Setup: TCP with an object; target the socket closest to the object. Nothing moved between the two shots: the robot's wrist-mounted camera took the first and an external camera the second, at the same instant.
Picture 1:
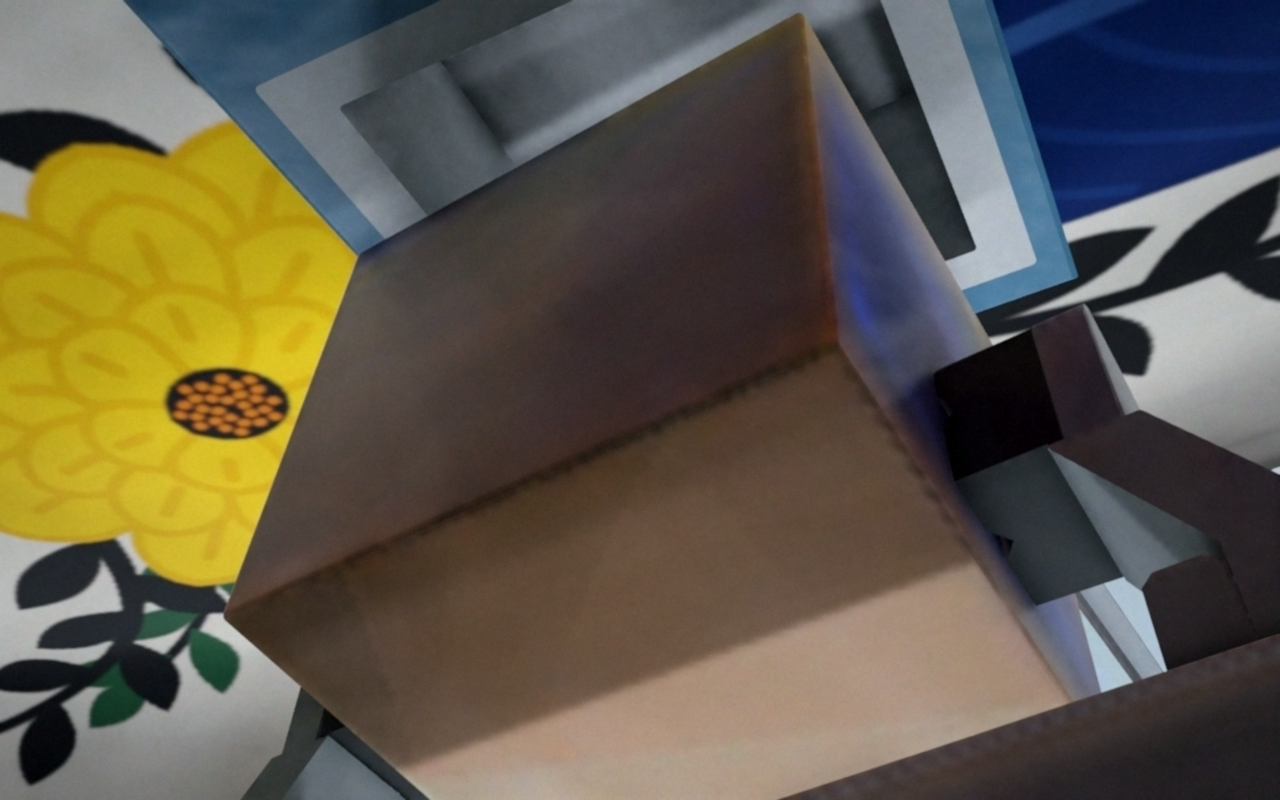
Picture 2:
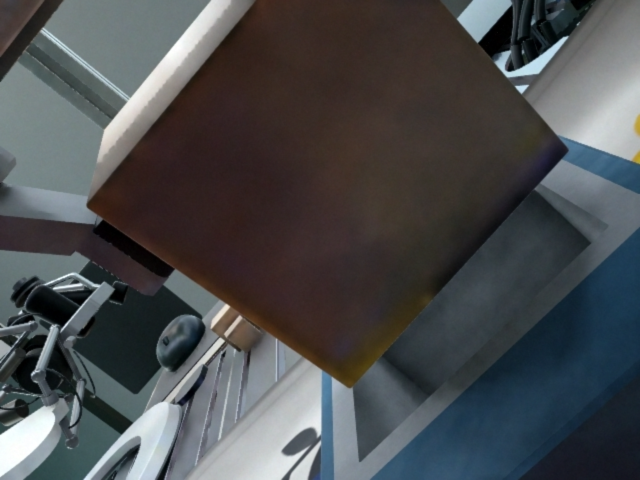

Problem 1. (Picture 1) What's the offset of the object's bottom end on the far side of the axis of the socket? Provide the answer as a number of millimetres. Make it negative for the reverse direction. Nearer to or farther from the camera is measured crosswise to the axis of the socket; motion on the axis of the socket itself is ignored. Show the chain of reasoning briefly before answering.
Picture 1: leading end at (699,327), socket at (682,184)
Picture 2: leading end at (398,221), socket at (445,289)
Let g be the gap along the axis, d the offset away from picture 1's camera, and s the offset to the right in picture 1
s ≈ -0.6 mm
In picture 1 it looks 17.2 mm out along the axis: 0.68 g + 0.74 d = 17.2
In picture 2 it looks 17.4 mm out along the axis: 0.93 g + 0.33 d + 0.16 s = 17.4
Solving: g = 15.7 mm, d = 8.8 mm
So: +8.8
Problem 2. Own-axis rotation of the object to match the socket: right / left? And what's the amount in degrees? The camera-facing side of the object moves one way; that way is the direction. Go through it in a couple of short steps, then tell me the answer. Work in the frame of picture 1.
Across its leading end, its midline runs from (502,420) to (923,222)
Matched to the socket, that would run from (487,401) to (934,245)
So it's rolled about 7° left
So: right, 7°
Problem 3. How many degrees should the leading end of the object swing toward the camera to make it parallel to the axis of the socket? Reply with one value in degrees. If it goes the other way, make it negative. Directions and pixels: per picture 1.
+13
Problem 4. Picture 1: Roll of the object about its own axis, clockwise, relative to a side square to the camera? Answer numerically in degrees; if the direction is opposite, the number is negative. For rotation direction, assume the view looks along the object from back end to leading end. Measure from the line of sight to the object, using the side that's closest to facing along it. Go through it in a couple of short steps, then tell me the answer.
Across its leading end, its midline runs from (502,420) to (923,222)
Square to the camera, that would run from (457,321) to (944,333)
So it's rolled about 32° counterclockwise
So: -32
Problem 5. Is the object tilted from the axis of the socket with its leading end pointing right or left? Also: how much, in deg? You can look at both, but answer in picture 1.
right, 6°
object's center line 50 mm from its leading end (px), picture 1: (691,643)
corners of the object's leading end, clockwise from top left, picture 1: (356,252), (801,8), (1024,398), (624,561)
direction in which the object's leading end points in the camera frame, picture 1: [0.05, -0.63, 0.78]
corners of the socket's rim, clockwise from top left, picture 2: (507,163), (609,225), (359,463), (347,327)
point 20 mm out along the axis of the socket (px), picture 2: (377,229)
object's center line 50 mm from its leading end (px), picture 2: (226,68)
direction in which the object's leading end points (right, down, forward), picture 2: [0.71, 0.57, 0.42]
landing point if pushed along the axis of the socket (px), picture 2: (448,266)
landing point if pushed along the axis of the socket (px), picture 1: (685,236)
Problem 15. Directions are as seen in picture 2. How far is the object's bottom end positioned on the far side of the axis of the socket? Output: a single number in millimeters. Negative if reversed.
+7.9
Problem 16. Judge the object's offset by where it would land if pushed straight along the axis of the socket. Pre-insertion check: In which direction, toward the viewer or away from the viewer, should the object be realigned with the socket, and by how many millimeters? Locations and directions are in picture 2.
Toward the viewer, 7.9 mm
